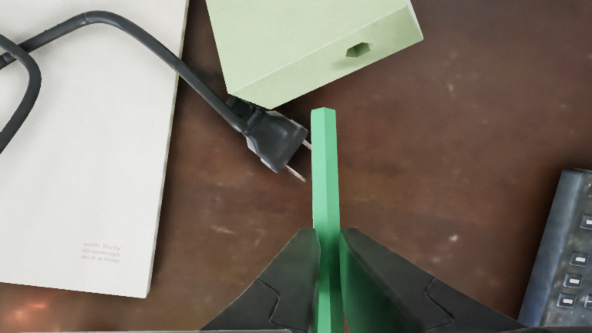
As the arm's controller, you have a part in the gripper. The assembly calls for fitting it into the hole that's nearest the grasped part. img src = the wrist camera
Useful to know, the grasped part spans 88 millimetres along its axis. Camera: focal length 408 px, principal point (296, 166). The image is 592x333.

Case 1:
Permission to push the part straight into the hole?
No. Swing the part's rear end 12.7 degrees right and 7.8 degrees to the far side, pivoting on its leading end. Move the part 15.1 mm right and 2.4 mm to the near side. Then guide it straight in.
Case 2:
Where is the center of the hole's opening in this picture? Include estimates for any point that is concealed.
(359, 50)
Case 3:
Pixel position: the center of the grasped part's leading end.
(322, 112)
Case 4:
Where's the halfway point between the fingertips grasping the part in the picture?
(323, 247)
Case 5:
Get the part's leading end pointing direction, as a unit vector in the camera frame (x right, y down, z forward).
[-0.01, -0.96, 0.30]
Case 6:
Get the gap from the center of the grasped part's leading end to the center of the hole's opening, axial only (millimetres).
13.7
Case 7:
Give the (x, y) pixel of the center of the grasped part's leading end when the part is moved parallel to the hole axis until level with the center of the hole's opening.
(310, 70)
